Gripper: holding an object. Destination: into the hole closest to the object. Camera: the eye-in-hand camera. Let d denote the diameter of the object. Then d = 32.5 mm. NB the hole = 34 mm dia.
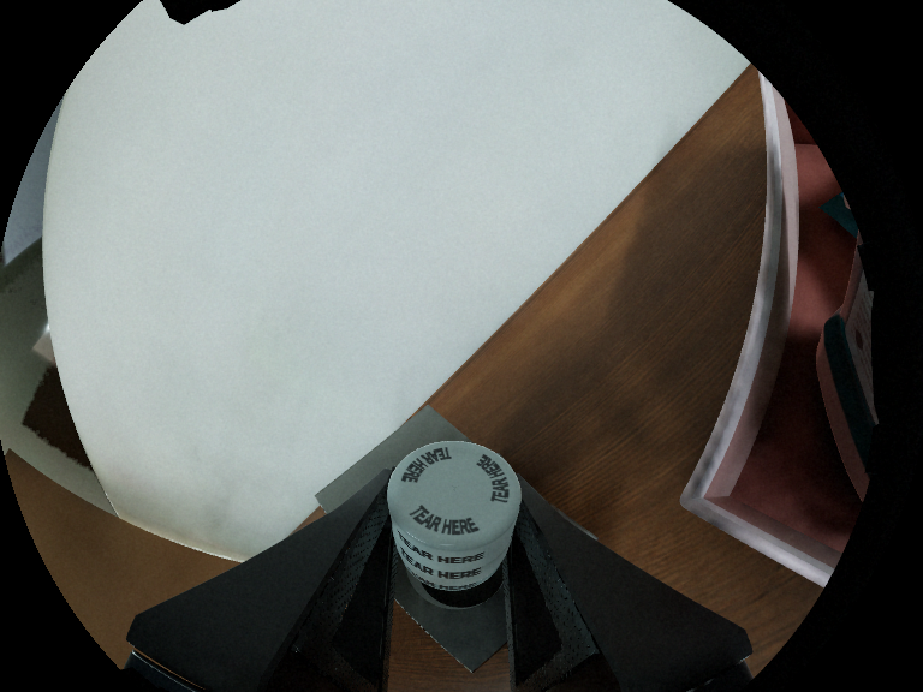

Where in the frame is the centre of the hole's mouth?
(456, 561)
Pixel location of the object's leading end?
(452, 544)
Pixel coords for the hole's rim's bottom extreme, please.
(456, 609)
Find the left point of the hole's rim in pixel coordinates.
(405, 559)
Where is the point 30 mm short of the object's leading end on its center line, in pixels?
(454, 492)
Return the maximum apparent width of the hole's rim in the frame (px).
103 px
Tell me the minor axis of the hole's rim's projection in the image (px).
95 px
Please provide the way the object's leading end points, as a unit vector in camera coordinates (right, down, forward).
[-0.04, 0.86, 0.51]
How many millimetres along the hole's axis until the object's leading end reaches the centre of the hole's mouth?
Unclear when looking along the axis: about 3 to 15 mm. A look from the side would help.
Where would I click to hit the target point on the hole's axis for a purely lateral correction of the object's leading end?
(453, 557)
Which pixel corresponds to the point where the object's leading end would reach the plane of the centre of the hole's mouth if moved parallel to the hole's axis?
(455, 548)
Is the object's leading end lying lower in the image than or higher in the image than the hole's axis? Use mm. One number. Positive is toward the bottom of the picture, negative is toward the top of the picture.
-4.4
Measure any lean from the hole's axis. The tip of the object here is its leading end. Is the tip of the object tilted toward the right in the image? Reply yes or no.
no
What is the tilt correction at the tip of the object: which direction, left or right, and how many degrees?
Right, 7°
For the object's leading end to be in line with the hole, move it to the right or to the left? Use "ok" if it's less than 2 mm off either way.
ok
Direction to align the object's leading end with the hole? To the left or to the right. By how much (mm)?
right, 0.3 mm
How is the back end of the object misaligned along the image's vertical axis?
Tilted up
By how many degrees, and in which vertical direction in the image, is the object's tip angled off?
15° down
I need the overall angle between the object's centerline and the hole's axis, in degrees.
16°
